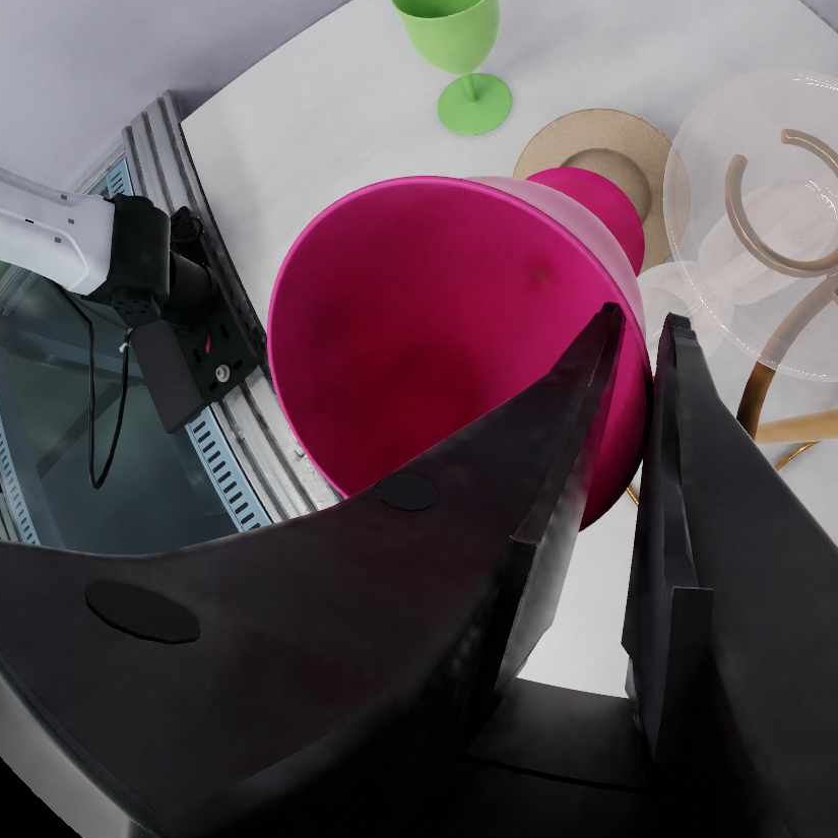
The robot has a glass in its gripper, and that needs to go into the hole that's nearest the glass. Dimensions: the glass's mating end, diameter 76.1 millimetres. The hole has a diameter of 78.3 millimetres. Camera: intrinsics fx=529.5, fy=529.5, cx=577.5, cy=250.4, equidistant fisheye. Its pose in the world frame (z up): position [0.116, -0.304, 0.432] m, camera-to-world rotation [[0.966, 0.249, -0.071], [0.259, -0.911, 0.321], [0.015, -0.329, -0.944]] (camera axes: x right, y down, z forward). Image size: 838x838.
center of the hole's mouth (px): [599, 200]
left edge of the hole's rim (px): [547, 199]
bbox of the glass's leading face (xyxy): [492, 167, 644, 319]
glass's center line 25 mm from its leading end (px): [557, 254]
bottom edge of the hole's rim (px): [598, 250]
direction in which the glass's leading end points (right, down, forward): [0.14, -0.18, 0.97]
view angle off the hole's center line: 11°
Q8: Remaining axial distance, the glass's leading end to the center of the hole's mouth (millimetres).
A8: Unclear from nearly end-on: probably 112 to 153 mm. A side view would help.
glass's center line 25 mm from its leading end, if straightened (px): [557, 258]
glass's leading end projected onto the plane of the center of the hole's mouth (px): [596, 199]
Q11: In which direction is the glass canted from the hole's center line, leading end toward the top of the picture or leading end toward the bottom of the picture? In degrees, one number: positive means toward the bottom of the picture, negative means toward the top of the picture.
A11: 4
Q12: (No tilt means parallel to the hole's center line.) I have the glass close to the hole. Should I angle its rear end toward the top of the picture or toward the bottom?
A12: Bottom
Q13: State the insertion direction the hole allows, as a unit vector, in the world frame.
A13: [0.00, 0.57, -0.82]
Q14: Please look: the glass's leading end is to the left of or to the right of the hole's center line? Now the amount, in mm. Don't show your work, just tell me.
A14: left, 1.9 mm
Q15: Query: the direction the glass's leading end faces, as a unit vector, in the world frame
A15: [0.02, 0.51, -0.86]
